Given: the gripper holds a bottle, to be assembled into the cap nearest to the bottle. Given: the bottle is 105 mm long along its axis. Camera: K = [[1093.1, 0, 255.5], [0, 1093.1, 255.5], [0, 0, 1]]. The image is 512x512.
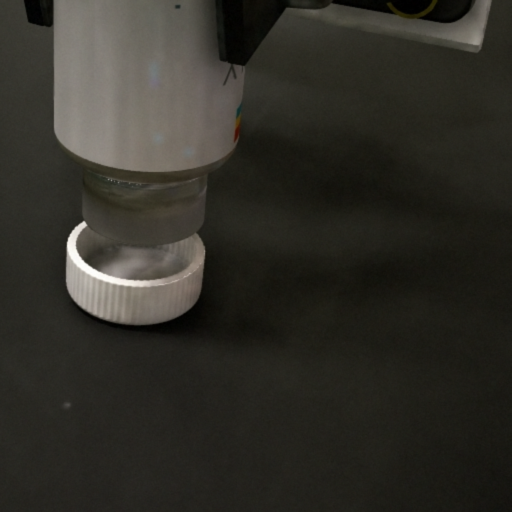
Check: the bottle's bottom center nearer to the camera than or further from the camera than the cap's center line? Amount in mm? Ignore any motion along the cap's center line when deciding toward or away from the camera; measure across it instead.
Further, 2.7 mm
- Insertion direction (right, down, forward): [-0.12, 0.83, 0.55]
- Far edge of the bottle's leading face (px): [145, 184]
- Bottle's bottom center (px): [143, 213]
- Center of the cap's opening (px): [136, 245]
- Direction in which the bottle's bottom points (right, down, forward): [-0.09, 0.84, 0.53]
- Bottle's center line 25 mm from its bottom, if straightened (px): [149, 136]
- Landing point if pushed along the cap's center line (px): [141, 240]
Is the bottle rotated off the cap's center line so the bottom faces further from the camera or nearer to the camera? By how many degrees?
Nearer, 1.7 degrees
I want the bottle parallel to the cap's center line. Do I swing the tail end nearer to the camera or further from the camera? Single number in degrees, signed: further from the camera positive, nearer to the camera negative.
-1.7
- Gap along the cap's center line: 9.3 mm
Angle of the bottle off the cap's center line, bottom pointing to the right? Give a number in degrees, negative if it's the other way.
1.3
